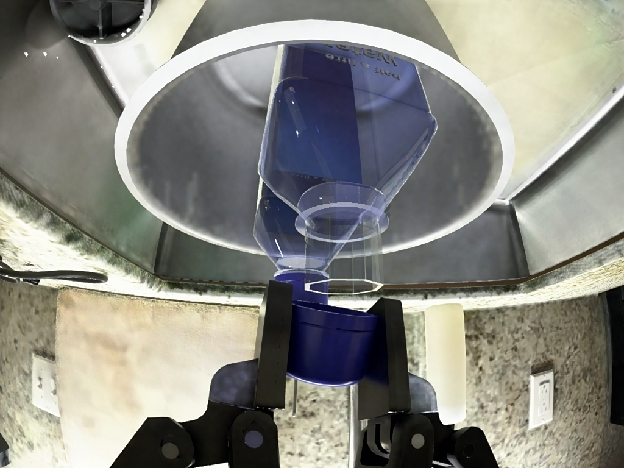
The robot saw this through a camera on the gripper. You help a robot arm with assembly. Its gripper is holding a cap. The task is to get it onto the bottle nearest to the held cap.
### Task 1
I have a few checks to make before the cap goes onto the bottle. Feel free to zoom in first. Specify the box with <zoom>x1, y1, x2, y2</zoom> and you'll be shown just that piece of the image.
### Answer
<zoom>250, 260, 430, 440</zoom>
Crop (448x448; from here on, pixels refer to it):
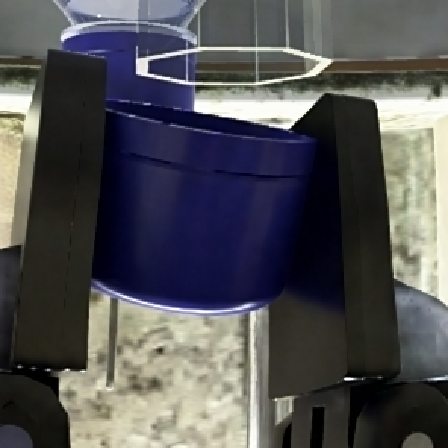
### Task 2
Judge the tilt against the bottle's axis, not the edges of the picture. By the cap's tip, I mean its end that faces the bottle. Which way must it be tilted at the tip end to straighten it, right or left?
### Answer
left
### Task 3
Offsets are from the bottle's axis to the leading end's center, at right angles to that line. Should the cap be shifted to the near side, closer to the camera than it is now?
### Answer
Yes
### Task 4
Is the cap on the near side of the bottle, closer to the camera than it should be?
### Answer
No
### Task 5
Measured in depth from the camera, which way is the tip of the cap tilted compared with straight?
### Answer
Toward the camera
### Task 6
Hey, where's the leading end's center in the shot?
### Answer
(198, 119)
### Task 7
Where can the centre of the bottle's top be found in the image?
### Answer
(231, 68)
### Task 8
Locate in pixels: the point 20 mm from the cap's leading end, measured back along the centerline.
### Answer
(171, 264)
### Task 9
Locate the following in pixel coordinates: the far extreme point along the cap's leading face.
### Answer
(204, 112)
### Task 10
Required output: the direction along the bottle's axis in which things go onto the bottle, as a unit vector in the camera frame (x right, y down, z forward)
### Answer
[0.02, -0.93, 0.36]
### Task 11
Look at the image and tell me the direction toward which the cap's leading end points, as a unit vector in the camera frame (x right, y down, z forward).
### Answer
[0.18, -0.97, 0.16]
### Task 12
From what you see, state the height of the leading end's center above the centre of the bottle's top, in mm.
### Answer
6 mm
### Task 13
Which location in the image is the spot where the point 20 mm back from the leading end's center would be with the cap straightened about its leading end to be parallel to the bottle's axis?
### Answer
(197, 271)
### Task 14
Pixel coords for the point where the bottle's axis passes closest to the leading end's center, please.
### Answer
(231, 116)
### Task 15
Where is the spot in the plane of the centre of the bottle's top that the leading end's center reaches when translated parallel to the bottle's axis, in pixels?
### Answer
(198, 73)
